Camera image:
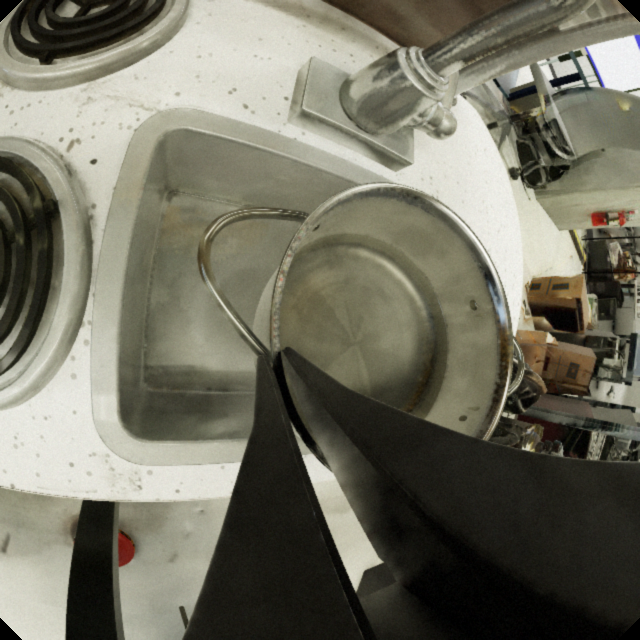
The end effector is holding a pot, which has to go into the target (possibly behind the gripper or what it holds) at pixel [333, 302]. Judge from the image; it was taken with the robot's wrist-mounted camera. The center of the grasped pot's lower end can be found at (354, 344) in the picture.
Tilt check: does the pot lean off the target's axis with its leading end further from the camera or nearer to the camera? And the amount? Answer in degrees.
8 degrees further
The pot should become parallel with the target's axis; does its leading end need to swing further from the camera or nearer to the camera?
nearer
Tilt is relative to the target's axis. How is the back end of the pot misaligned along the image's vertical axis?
Tilted up
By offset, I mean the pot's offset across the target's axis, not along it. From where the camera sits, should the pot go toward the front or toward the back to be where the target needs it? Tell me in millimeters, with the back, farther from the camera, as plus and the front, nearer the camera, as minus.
-8.6 mm
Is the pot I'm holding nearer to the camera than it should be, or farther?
It's farther than it should be.
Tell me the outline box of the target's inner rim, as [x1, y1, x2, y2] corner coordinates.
[120, 124, 451, 440]
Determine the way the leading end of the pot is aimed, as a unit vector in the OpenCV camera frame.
[-0.41, 0.15, 0.90]
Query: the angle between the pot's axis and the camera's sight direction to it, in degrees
31
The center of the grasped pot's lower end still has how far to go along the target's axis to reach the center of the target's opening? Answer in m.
0.0131 m
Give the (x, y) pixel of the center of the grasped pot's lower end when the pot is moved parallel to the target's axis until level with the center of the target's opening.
(341, 341)
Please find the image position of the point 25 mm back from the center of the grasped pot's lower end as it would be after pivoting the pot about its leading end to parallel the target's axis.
(385, 350)
